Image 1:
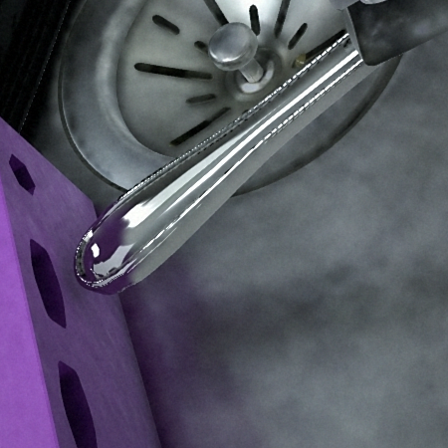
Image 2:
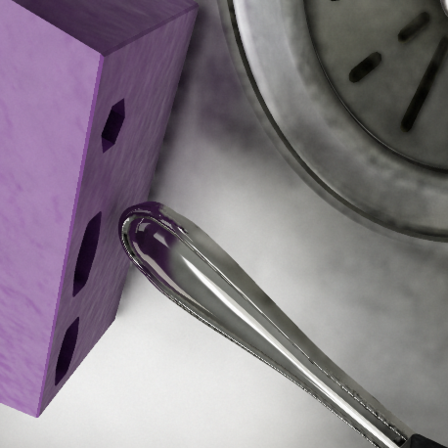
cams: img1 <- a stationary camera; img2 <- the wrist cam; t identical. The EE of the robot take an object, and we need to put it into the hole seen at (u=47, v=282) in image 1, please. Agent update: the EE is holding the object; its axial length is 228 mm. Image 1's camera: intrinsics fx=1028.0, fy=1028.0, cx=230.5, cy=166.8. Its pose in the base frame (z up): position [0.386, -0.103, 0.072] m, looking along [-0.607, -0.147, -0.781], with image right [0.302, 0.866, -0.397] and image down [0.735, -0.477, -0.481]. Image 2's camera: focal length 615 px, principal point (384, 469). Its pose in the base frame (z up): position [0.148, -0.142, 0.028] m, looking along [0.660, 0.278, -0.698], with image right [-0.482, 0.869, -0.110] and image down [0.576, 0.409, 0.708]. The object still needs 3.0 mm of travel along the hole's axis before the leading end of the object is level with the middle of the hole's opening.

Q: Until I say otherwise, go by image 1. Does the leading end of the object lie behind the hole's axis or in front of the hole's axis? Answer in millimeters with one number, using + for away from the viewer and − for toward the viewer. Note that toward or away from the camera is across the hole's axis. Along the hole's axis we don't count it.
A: 14
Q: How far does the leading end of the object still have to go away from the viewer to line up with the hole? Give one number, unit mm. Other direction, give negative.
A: -14
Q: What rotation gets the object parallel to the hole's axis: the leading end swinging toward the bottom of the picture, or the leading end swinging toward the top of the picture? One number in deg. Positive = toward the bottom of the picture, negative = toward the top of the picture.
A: -9
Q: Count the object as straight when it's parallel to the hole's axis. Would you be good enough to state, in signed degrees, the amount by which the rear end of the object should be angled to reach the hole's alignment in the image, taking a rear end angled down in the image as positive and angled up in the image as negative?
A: +9°
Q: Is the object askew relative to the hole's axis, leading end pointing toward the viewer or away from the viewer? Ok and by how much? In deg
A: 16° away
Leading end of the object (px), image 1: (82, 276)
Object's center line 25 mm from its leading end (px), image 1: (153, 219)
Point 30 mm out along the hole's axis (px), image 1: (161, 220)
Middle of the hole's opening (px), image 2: (86, 255)
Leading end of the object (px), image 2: (126, 216)
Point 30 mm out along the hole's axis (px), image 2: (203, 314)
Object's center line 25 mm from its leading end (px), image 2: (204, 281)
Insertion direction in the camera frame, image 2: [-0.87, -0.41, -0.28]
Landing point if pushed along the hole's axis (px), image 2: (114, 210)
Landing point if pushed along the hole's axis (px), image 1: (72, 282)
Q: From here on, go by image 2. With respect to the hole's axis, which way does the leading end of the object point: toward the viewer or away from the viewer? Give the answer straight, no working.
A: Away
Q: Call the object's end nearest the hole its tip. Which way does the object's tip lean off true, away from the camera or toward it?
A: Away
